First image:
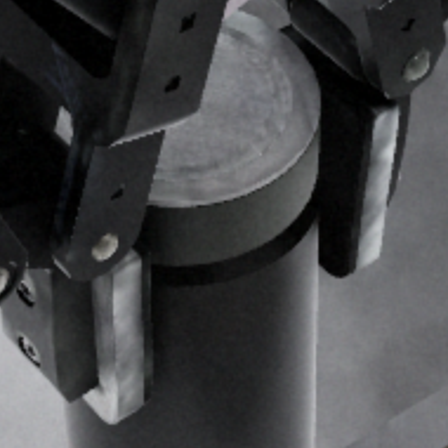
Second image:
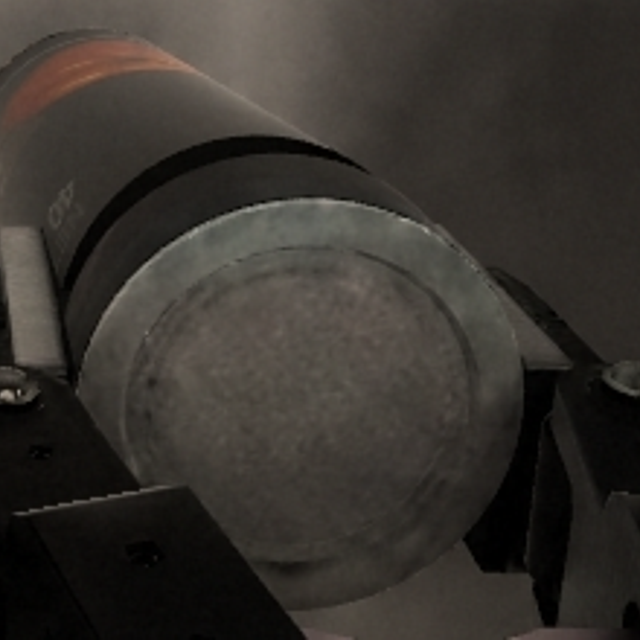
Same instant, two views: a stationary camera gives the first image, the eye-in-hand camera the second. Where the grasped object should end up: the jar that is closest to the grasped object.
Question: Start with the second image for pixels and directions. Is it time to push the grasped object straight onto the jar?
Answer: No. Tilt the grasped object's tail end 3° to the right and 6° toward the top of the picture, pivoting on its leading end. Then slide it straight on.
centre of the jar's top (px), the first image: [181, 194]
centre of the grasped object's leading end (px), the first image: [177, 160]
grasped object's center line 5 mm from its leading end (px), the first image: [177, 135]
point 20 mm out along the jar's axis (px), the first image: [177, 84]
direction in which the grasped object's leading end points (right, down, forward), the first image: [0.02, 0.67, 0.74]
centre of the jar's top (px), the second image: [249, 327]
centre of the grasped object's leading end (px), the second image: [265, 349]
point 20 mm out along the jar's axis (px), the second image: [317, 402]
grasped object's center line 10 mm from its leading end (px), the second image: [292, 399]
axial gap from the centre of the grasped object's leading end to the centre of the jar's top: 7 mm
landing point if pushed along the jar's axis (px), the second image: [245, 327]
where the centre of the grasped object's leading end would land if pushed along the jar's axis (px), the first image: [178, 195]
